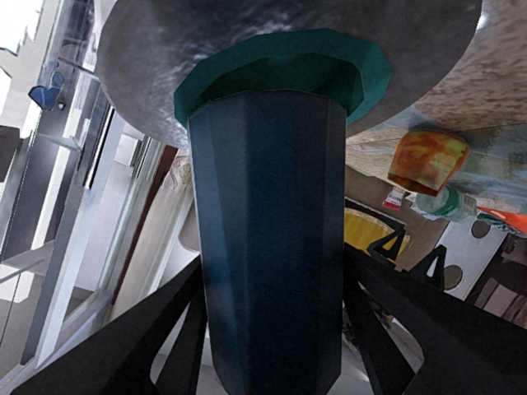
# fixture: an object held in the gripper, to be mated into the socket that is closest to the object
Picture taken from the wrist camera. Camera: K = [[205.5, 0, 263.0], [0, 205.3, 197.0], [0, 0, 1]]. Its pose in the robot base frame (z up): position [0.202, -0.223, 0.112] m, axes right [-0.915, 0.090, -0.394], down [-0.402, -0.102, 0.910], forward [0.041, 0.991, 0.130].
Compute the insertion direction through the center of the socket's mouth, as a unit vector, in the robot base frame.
[0.50, 0.17, -0.85]
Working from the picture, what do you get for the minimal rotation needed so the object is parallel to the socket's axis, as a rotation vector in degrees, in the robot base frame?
[3, -4, 1]
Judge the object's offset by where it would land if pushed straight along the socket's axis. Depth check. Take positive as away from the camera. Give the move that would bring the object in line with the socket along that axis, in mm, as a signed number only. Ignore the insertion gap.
-5
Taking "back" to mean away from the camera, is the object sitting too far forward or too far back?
too far back
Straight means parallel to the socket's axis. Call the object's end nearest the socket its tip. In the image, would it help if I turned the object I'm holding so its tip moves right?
No
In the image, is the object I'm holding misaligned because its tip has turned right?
Yes
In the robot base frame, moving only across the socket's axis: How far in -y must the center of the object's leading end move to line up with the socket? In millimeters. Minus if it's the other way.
4
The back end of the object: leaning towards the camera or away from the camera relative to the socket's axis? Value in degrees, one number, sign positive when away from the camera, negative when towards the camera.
3
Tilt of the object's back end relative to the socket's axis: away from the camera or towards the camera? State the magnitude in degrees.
3° away
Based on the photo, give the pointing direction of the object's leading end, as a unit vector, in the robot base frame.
[0.44, 0.13, -0.89]
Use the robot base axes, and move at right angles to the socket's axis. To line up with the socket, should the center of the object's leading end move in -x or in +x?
-x
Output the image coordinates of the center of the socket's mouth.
(278, 116)
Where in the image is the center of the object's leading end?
(266, 129)
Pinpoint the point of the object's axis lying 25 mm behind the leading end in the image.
(268, 177)
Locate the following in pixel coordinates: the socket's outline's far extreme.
(279, 143)
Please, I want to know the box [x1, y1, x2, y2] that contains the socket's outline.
[194, 52, 367, 144]
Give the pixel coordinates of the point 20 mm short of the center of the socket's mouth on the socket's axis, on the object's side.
(282, 155)
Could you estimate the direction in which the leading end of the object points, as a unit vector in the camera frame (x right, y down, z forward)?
[-0.04, -1.00, 0.03]
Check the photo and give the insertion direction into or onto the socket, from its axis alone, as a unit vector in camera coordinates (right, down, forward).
[-0.11, -0.99, 0.08]
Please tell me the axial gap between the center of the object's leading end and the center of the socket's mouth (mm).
4
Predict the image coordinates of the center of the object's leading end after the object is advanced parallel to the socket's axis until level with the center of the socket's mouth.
(265, 122)
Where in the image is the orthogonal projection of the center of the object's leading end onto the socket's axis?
(279, 123)
